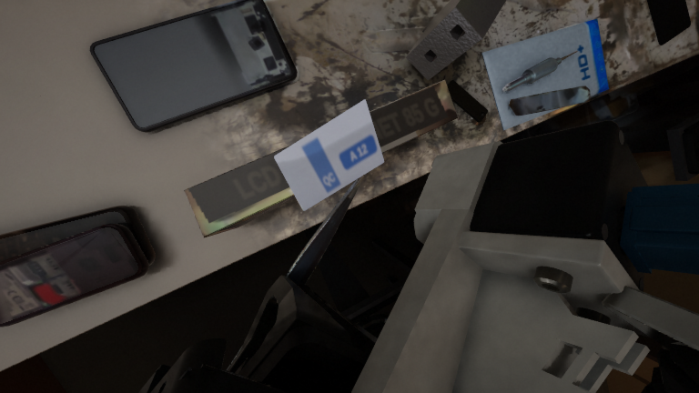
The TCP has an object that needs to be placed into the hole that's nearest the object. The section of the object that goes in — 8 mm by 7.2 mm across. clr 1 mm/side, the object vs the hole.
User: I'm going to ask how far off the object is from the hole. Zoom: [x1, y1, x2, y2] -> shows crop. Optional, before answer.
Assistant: [280, 0, 570, 290]
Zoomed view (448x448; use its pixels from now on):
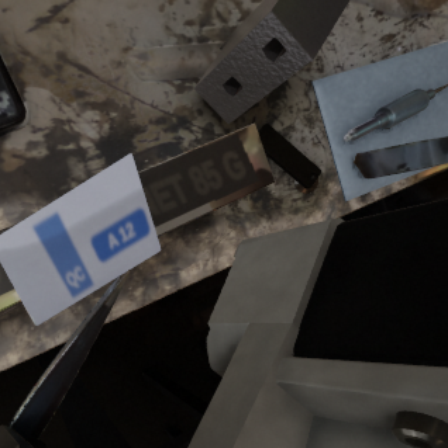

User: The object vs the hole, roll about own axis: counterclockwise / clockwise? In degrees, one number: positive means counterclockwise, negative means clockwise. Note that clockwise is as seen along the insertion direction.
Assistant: -2

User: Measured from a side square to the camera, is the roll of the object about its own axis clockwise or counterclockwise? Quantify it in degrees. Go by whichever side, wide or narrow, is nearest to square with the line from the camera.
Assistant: 17° clockwise

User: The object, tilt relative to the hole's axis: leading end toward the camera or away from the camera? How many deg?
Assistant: 4° toward

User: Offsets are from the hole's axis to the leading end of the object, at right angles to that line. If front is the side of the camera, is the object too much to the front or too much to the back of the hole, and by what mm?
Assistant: Too much to the back, 6 mm.

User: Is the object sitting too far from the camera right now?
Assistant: Yes
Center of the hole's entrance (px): (273, 50)
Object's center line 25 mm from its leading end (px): (94, 320)
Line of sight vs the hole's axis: 36°
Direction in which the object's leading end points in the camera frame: [0.52, -0.82, 0.24]
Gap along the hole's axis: 141 mm
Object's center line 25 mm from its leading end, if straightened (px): (93, 319)
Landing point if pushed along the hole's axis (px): (266, 60)
